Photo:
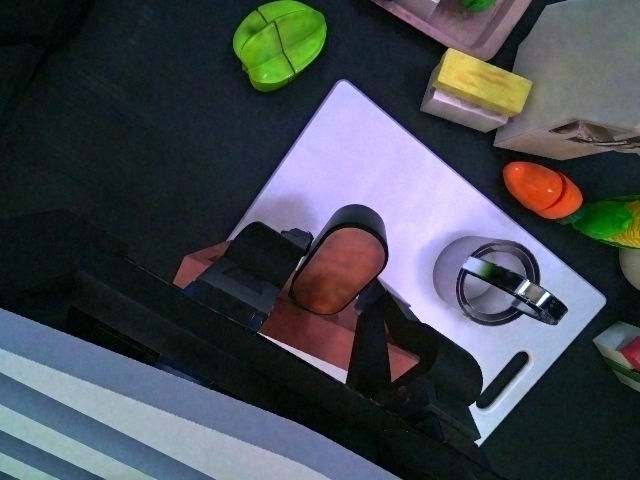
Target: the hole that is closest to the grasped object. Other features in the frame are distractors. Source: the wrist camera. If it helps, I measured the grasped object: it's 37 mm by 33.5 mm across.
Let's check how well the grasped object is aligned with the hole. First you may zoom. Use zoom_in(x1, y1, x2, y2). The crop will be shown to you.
zoom_in(190, 160, 390, 360)
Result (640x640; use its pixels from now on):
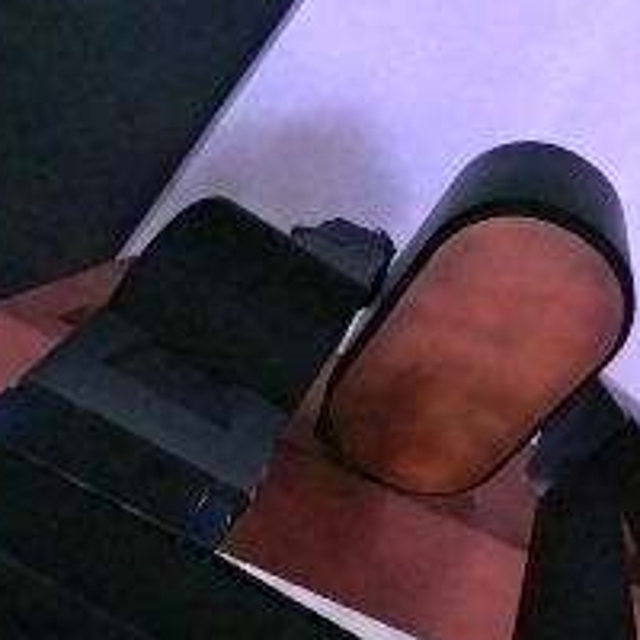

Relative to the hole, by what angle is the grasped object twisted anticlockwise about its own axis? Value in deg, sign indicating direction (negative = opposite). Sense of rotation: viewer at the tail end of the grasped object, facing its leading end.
-3

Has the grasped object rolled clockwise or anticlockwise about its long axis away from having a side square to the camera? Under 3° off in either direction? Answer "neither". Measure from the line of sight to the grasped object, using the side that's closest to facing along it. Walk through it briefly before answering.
Across its leading end, its midline runs from (358, 406) to (418, 443)
Square to the camera, that would run from (362, 401) to (415, 448)
So it's rolled about 14° anticlockwise
Final answer: Anticlockwise

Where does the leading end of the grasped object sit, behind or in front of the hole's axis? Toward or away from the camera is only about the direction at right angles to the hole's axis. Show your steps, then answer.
Leading end at (388, 424), hole at (394, 443)
Gap along the axis ≈ 6.7 mm
Pushed straight in, it lands at (375, 451)
Its miss has a component of 16.7 px toward the viewer
Scale that way ≈ 1.56 px/mm
Offset = 16.7 / 1.56 = 10.7 mm
Final answer: In front

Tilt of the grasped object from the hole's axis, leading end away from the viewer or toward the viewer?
Away

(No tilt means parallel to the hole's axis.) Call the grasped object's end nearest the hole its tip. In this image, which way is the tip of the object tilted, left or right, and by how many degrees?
Left, 10 degrees

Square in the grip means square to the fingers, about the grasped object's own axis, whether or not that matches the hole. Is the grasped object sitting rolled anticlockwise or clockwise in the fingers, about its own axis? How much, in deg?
Clockwise, 1°
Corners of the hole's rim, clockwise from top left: (326, 384), (459, 447), (477, 513), (312, 437)
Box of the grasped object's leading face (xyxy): [335, 362, 432, 500]
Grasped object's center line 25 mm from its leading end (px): (450, 351)
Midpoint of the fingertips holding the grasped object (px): (468, 314)
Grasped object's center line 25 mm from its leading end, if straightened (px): (440, 324)
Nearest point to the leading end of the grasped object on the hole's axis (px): (407, 418)
